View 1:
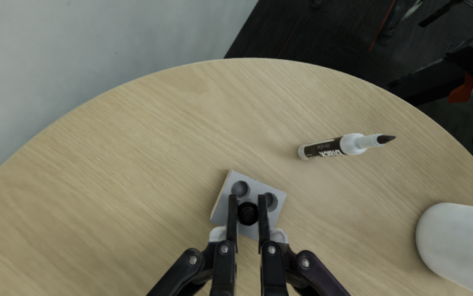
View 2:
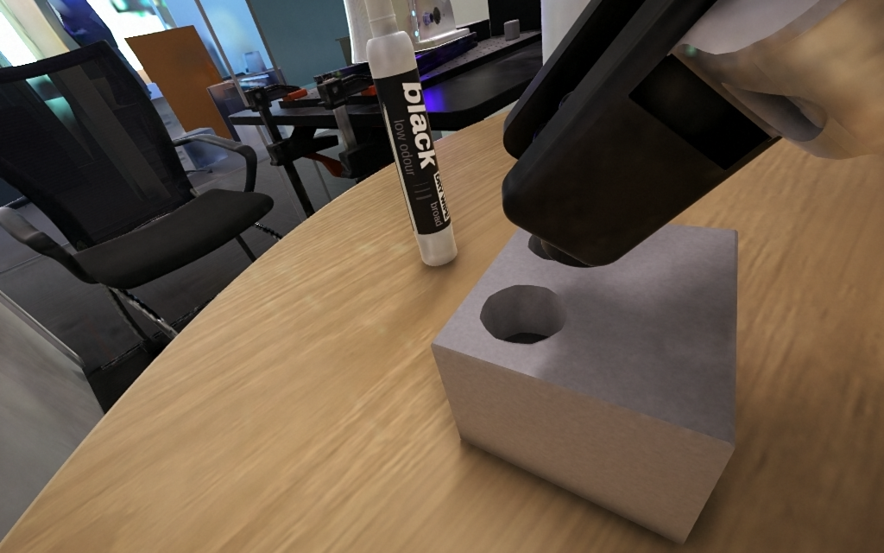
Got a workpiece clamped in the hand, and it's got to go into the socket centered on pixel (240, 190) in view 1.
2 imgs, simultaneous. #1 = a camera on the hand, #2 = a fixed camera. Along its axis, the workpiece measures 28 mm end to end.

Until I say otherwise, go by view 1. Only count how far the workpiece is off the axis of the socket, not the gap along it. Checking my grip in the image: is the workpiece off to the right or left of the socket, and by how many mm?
Right, 4 mm
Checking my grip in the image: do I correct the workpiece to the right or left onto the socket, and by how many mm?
Left, 4 mm
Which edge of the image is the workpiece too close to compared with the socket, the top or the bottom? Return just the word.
bottom
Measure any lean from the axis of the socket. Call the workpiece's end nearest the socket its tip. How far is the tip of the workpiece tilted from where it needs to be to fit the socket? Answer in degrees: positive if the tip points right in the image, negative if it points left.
+7°
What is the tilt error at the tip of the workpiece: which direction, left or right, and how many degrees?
Right, 7°
